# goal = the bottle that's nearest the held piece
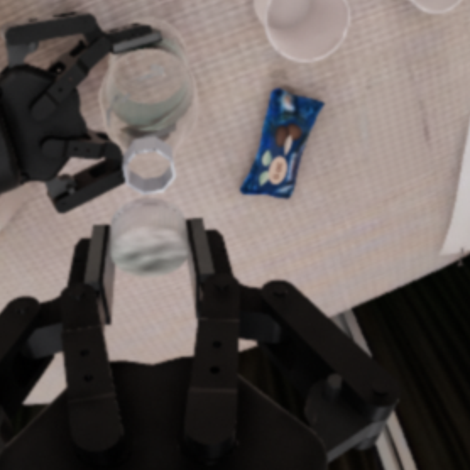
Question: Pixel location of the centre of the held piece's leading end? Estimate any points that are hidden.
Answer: x=148, y=224
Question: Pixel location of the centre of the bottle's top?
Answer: x=149, y=172
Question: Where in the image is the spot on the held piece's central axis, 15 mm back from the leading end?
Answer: x=149, y=252
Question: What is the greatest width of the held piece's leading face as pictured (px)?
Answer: 75 px
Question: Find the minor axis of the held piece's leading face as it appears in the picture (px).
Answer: 50 px
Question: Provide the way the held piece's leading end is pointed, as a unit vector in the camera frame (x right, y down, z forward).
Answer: [-0.07, -0.63, 0.77]
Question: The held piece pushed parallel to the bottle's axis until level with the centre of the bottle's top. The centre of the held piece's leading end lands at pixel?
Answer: x=148, y=179
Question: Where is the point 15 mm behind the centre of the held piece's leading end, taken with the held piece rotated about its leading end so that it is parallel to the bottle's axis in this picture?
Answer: x=148, y=246
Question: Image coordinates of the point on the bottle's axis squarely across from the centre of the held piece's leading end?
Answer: x=149, y=216
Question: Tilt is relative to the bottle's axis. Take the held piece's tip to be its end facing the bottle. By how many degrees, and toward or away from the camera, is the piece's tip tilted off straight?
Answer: 12 degrees, toward the camera.
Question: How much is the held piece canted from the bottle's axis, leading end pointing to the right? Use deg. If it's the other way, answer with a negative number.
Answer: -2
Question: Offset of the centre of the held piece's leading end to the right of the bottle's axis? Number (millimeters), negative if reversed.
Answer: -0.3
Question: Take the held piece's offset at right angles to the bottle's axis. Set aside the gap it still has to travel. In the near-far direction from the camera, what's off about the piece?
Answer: It's too far from the camera.
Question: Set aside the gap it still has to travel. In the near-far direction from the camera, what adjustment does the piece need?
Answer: Move it nearer the camera.
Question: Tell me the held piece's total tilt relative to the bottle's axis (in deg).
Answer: 12 degrees
